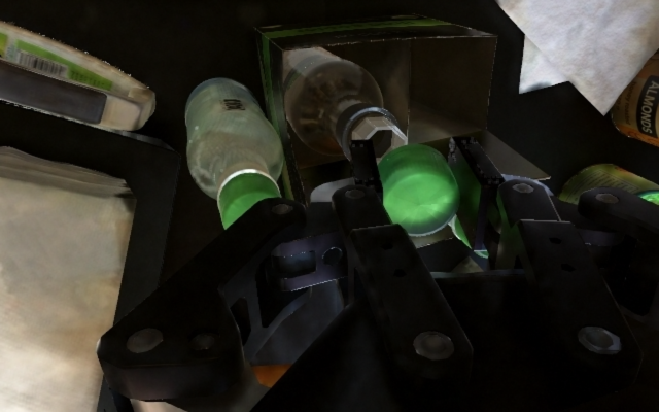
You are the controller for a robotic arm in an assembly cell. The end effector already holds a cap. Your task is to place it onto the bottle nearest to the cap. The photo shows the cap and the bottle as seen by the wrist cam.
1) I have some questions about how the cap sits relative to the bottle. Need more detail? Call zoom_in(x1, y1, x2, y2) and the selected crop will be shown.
zoom_in(280, 50, 480, 250)
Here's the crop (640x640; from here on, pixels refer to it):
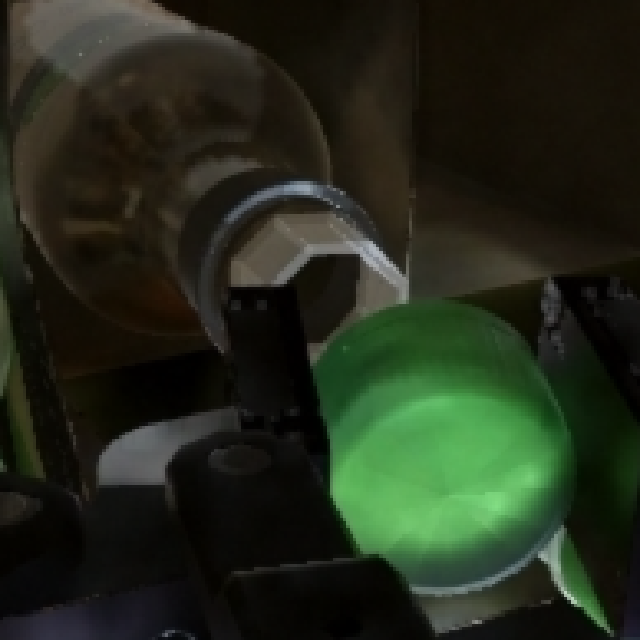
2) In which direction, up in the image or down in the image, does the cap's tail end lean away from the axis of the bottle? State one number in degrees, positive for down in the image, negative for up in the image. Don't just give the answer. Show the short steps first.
Leading end at (421,410)
10 mm back along its center line: (436,458)
If it were straight, that would be at (462,446)
The difference has a component of 11.1 px down in the image
At about 9.25 px/mm, that's 11.1 / 9.25 = 1.2 mm
Its tail end leans asin(1.2 / 10) = 7° that way, so its leading end points up in the image
Final answer: 7
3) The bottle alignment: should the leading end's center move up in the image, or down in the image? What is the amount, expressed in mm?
down, 1.4 mm
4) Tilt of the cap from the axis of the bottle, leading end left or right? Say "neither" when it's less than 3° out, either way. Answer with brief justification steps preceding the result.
Leading end at (421,410)
10 mm back along its center line: (436,458)
If it were straight, that would be at (462,446)
The difference has a component of 23.0 px left
At about 9.32 px/mm, that's 23.0 / 9.32 = 2.5 mm
Its tail end leans asin(2.5 / 10) = 14° that way, so its leading end points right
Final answer: right
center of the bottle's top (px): (335,318)
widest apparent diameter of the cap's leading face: 248 px
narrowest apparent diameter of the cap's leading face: 210 px
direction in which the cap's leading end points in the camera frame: [-0.02, -0.53, 0.85]
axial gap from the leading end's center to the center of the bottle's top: 34.0 mm
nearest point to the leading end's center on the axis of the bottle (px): (450,418)
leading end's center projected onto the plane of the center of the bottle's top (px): (309,310)
